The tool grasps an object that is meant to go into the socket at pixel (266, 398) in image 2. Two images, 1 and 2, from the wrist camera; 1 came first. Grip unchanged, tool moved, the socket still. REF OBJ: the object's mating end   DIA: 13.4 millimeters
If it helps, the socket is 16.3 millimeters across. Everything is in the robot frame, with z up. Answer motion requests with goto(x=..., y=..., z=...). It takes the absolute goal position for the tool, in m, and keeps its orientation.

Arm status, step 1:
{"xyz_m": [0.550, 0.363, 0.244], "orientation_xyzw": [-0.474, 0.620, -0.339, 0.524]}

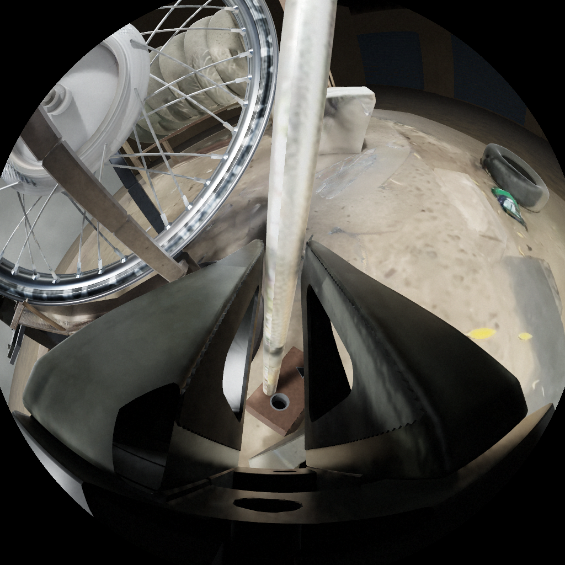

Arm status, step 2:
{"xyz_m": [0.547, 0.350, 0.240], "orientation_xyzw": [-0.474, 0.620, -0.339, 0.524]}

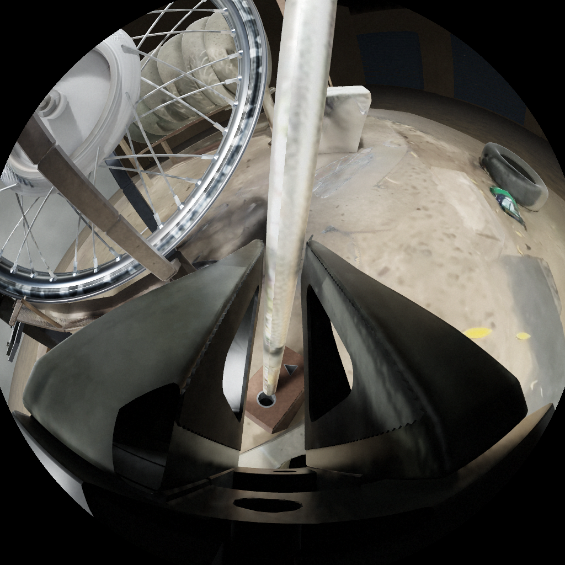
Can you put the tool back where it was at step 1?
goto(x=0.550, y=0.363, z=0.244)
